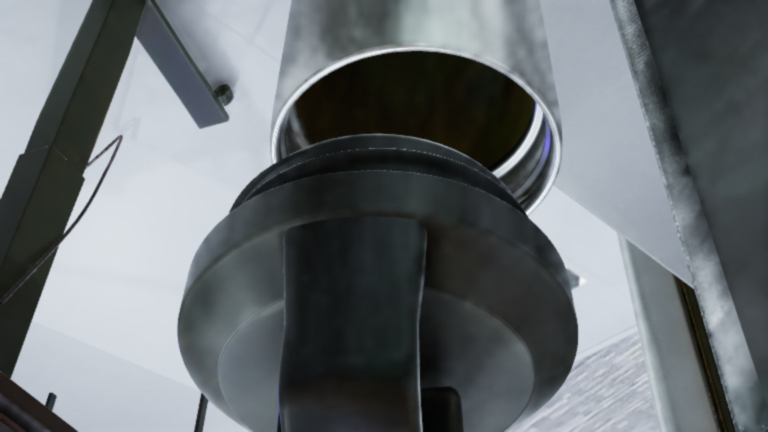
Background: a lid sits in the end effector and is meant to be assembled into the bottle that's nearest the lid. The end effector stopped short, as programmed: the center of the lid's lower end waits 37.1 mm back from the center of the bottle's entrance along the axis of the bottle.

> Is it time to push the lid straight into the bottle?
No. Tilt the lid's tail end 4° away from the camera, pivoting on its leading end. Shift the lid 8.0 mm right and 11.5 mm away from the camera. Then push it straight in.
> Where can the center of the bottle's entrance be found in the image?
(415, 163)
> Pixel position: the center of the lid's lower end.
(379, 244)
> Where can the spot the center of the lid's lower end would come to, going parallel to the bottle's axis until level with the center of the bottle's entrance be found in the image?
(383, 128)
